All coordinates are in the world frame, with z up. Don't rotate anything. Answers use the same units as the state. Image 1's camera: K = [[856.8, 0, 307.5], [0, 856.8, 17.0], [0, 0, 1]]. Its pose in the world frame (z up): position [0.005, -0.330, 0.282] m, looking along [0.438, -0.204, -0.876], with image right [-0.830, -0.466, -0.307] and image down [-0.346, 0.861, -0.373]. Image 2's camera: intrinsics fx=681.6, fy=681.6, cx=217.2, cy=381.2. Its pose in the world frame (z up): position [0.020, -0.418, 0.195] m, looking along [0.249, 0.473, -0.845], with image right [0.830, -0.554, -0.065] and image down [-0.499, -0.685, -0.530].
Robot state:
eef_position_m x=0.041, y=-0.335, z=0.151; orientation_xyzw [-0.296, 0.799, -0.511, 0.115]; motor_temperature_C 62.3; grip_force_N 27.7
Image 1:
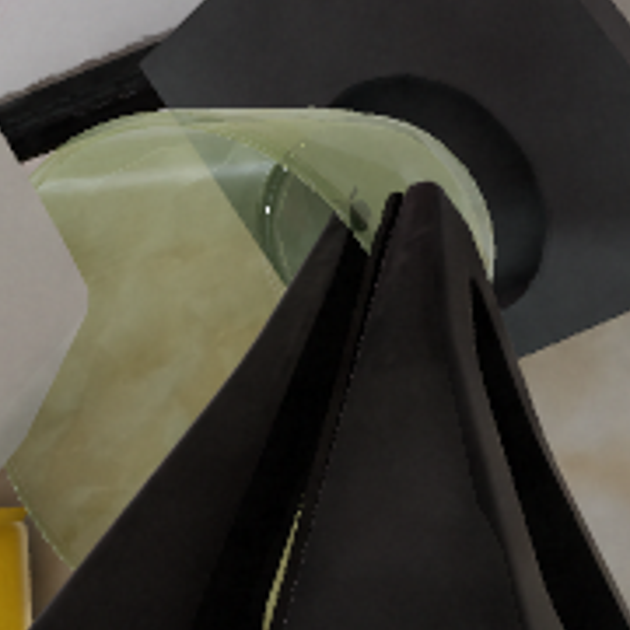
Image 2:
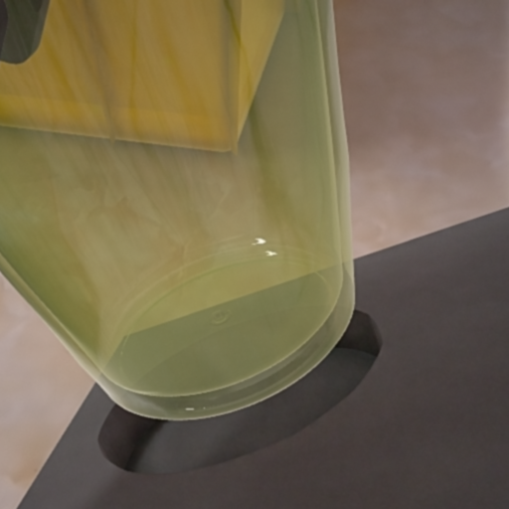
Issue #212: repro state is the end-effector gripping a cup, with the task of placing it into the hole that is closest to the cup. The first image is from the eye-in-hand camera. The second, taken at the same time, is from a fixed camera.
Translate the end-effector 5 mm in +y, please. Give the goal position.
x=0.041, y=-0.330, z=0.151
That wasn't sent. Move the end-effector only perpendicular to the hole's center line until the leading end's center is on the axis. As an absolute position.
x=0.035, y=-0.343, z=0.157
